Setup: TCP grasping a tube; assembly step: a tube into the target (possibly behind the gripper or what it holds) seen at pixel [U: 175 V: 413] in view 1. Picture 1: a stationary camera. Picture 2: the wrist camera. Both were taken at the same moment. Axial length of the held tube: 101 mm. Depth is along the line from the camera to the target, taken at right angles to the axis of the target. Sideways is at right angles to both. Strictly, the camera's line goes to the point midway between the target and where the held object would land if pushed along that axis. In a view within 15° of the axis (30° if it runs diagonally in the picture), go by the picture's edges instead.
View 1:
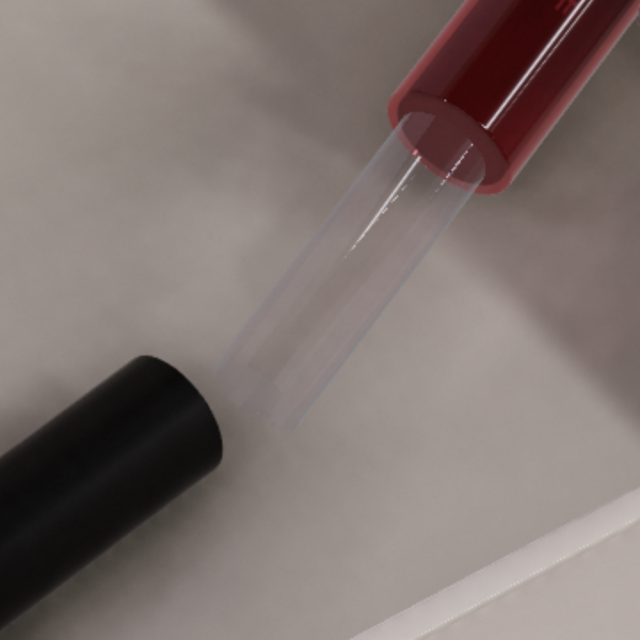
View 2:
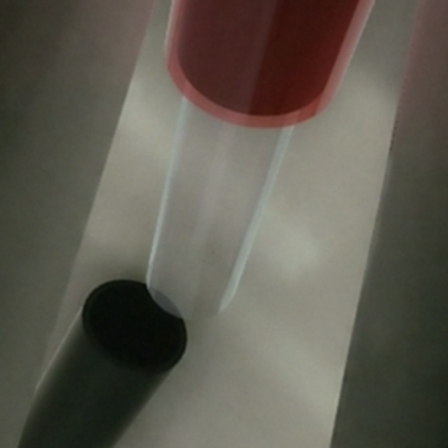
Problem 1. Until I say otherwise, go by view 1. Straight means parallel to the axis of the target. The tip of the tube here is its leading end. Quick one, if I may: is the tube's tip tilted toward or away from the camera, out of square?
Away

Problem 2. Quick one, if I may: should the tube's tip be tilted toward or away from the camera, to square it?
Toward

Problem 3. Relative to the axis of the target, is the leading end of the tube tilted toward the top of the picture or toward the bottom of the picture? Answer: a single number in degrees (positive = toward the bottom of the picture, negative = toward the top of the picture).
+14.6
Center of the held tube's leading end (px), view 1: (255, 395)
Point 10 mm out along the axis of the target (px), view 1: (247, 359)
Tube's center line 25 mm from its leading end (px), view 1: (395, 212)
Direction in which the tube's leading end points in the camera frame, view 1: [-0.56, 0.75, -0.35]
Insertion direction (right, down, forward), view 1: [-0.70, 0.54, -0.46]
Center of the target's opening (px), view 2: (135, 324)
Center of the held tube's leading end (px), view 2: (190, 280)
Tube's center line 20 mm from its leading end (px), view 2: (221, 173)
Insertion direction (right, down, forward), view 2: [-0.32, 0.58, 0.75]
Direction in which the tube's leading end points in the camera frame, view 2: [-0.07, 0.53, 0.84]
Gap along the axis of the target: 0.9 cm
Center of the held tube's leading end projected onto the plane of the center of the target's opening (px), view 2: (162, 322)
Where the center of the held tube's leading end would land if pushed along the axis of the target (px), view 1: (191, 443)

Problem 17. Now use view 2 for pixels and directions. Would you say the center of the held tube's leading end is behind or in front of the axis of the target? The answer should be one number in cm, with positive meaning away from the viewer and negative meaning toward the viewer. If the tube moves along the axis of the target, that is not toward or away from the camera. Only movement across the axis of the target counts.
+0.3

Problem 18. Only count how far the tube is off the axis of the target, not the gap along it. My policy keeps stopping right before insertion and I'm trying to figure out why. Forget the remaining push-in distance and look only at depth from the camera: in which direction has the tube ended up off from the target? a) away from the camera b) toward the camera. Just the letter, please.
a
